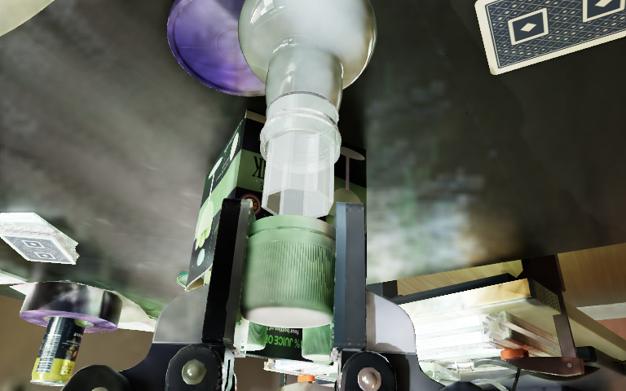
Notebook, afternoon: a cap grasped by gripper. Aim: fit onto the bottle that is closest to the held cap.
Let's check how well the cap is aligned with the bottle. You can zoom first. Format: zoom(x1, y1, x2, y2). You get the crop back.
zoom(190, 120, 420, 350)
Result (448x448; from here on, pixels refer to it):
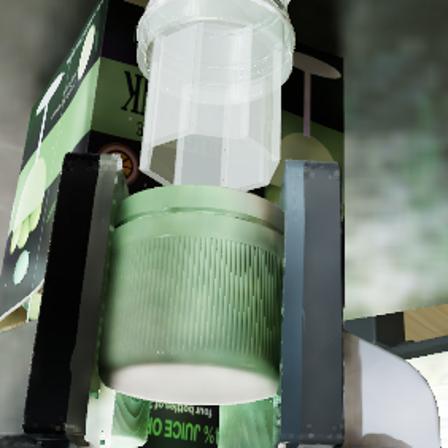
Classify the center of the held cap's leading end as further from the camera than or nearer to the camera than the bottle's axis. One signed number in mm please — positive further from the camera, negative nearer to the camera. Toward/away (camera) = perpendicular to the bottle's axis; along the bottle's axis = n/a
1.9
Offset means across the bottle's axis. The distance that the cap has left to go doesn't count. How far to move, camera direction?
1.9 mm toward the camera.
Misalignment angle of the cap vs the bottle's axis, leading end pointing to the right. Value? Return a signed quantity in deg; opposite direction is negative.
-0.1
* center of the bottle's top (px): (208, 165)
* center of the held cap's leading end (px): (201, 222)
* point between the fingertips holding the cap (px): (204, 185)
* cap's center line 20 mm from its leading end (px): (192, 363)
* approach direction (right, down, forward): [0.04, -0.87, 0.49]
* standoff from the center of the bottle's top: 8.3 mm
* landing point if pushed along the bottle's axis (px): (205, 170)
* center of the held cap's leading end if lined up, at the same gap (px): (205, 217)
